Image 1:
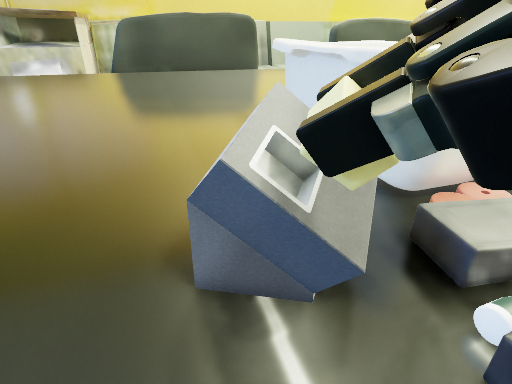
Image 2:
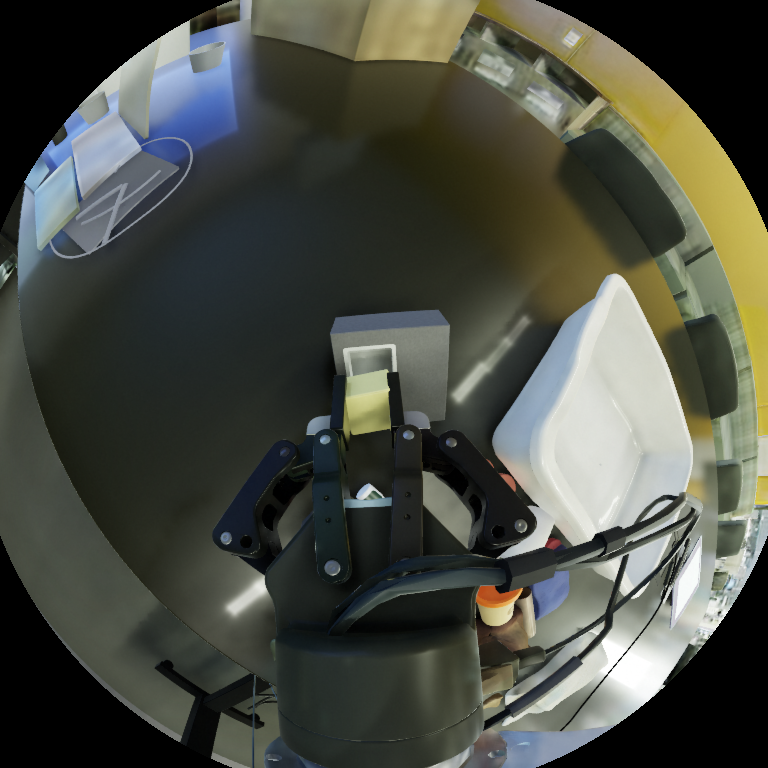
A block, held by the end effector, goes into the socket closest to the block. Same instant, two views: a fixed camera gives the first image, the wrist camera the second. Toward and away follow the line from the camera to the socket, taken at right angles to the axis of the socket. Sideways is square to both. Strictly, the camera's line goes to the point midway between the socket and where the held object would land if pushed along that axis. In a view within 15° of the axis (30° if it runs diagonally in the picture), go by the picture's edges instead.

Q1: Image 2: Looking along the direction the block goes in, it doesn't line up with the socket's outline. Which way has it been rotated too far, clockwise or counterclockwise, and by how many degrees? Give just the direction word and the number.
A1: counterclockwise 8
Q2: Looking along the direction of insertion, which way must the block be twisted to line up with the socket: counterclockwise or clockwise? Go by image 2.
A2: clockwise
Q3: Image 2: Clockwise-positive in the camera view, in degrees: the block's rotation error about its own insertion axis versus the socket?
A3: -8°
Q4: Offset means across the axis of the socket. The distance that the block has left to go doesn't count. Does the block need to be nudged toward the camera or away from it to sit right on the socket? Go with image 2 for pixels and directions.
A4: Toward it
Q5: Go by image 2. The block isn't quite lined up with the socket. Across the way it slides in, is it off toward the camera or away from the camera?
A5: away
